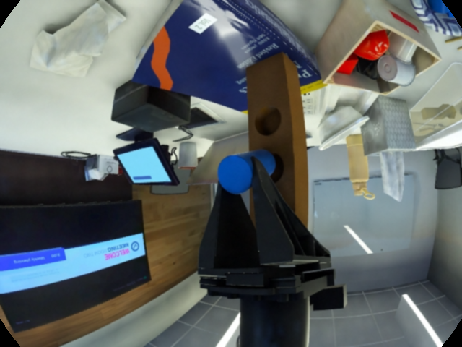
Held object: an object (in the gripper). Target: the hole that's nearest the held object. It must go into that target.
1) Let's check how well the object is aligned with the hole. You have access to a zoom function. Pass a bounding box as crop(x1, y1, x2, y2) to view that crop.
crop(200, 110, 320, 230)
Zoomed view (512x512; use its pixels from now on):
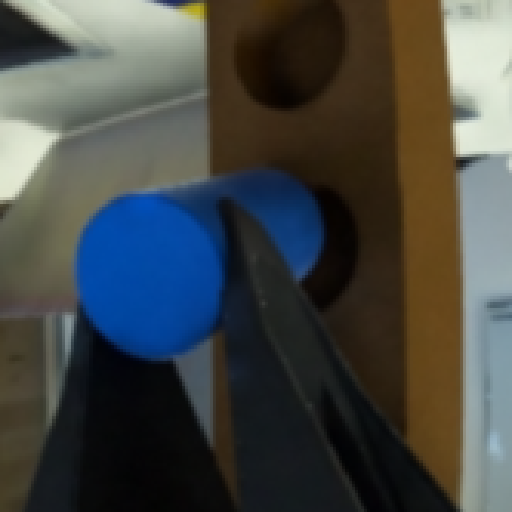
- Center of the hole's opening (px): (296, 247)
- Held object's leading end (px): (264, 229)
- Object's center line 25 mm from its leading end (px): (223, 246)
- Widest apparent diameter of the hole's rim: 139 px
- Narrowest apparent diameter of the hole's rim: 116 px
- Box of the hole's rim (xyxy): [240, 178, 357, 317]
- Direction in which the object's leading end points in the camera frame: [0.49, -0.19, 0.85]
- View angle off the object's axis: 22°
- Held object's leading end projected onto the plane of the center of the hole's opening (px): (285, 231)

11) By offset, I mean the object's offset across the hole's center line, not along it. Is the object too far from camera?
Yes

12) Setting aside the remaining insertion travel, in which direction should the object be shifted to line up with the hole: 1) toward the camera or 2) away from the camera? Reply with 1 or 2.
1

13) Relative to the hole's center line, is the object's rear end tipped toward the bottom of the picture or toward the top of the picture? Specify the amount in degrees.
Down, 11°

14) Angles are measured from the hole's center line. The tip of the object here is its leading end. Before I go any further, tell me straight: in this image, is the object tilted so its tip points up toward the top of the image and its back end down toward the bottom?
Yes

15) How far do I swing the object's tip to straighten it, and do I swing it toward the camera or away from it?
16°, toward the camera

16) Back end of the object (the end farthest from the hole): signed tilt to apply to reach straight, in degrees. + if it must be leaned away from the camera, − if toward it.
16°
